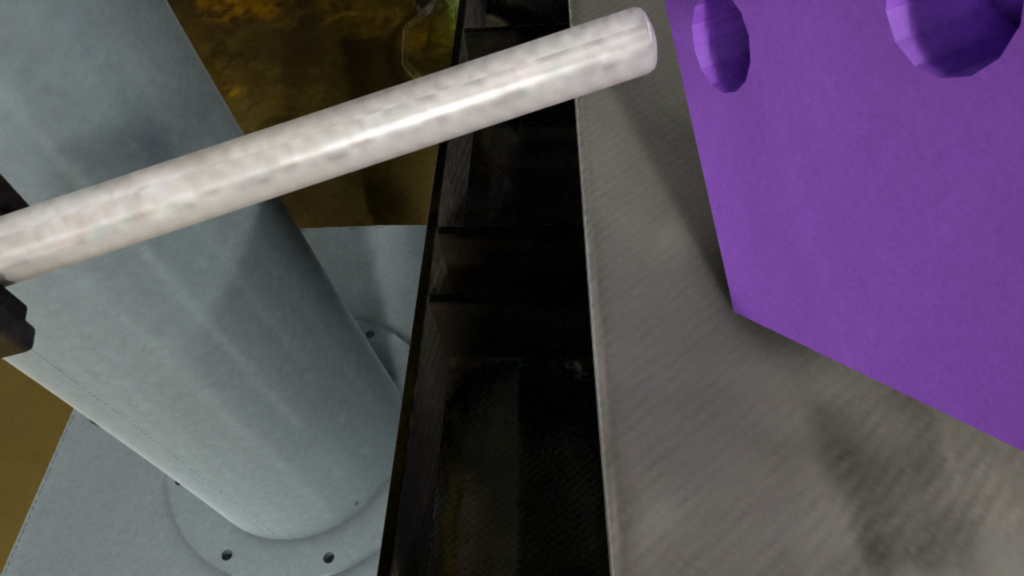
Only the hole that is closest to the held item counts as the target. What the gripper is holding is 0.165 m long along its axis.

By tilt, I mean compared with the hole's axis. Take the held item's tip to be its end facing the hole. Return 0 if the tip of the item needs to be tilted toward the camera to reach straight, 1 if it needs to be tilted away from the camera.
1
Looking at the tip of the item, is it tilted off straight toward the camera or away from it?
Toward
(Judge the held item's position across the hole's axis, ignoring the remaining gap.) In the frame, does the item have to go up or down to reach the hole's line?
It has to go down in the frame.
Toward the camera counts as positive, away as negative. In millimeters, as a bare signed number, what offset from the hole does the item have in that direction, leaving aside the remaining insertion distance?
3.4
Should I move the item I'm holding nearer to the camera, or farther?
I should move it farther.
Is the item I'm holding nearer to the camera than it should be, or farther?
It's nearer than it should be.
